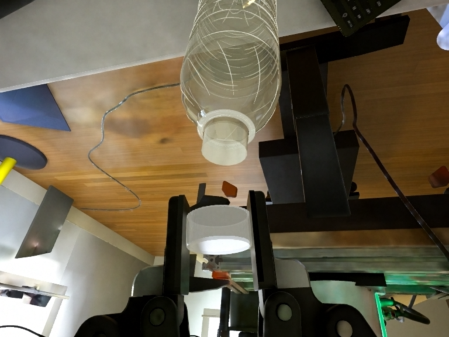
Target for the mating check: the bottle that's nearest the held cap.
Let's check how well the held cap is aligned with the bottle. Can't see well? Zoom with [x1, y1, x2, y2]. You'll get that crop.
[140, 100, 300, 260]
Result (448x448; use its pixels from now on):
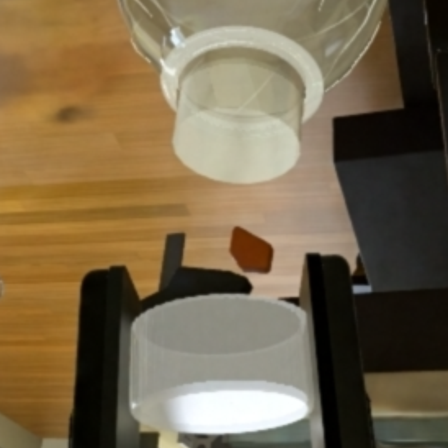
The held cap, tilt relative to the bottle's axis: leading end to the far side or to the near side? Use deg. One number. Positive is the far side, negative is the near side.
-1.1
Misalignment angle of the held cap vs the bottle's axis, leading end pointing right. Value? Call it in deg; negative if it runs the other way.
-7.0
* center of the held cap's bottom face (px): (221, 328)
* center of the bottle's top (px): (236, 148)
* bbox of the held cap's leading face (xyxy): [130, 292, 311, 357]
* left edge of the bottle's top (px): (171, 142)
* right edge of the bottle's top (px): (300, 154)
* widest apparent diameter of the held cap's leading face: 181 px
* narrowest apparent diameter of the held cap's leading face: 64 px
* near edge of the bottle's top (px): (239, 106)
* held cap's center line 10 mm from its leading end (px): (223, 390)
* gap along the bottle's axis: 34.7 mm
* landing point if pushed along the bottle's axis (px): (237, 154)
